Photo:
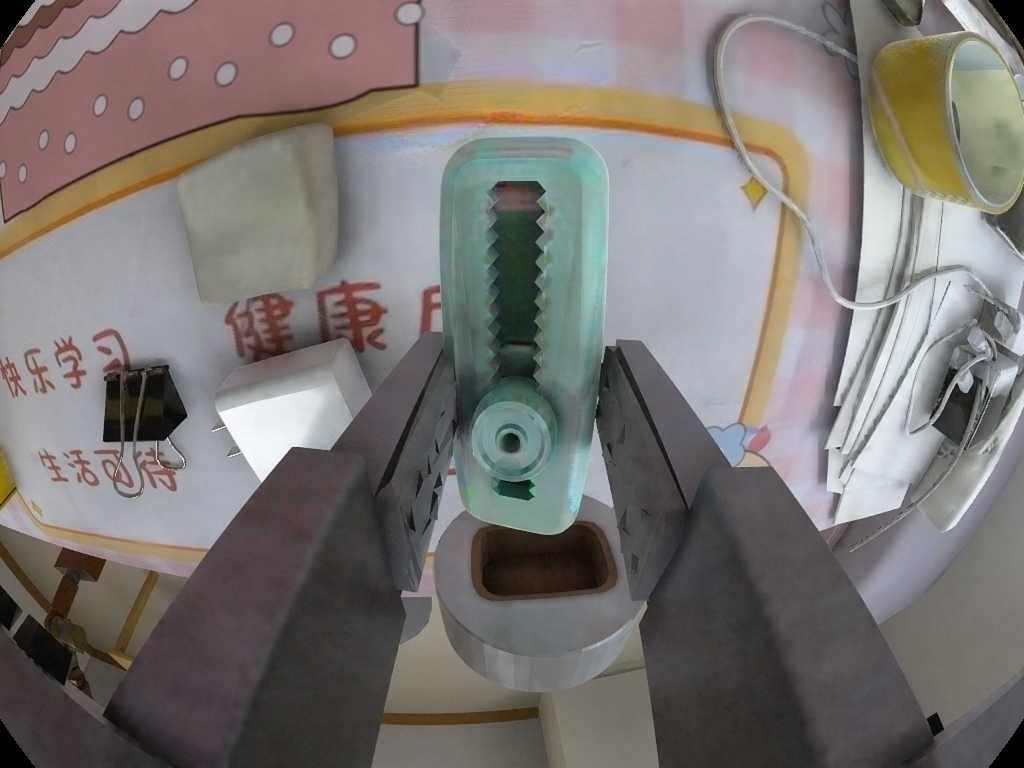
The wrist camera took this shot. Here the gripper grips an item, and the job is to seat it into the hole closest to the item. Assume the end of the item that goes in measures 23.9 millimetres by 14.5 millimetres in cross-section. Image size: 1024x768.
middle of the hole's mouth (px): (542, 558)
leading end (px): (522, 514)
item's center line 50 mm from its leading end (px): (526, 270)
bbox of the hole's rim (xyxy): [479, 524, 608, 595]
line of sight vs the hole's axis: 38 degrees
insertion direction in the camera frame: [0.00, 0.88, 0.47]
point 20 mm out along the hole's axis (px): (548, 497)
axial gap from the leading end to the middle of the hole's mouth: 14.9 mm
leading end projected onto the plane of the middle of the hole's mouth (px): (521, 558)
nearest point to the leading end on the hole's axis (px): (546, 514)
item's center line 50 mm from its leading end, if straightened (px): (528, 269)
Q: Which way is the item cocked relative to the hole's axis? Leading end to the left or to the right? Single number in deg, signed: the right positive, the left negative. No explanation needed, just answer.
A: 0
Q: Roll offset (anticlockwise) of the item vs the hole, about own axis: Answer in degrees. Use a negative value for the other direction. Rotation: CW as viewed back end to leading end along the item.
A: -18
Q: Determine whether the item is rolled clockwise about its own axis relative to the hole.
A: yes
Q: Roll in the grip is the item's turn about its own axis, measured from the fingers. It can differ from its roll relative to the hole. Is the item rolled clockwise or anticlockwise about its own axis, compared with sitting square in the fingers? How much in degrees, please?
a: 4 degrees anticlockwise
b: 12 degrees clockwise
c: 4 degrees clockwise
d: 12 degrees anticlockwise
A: b
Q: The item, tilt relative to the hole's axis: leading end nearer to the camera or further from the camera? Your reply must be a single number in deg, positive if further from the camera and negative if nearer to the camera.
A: +1
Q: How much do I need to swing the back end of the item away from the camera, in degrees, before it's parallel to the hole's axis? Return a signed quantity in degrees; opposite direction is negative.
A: +1
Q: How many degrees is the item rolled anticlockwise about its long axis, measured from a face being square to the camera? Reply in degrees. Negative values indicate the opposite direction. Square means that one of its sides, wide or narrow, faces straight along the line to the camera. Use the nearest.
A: -13
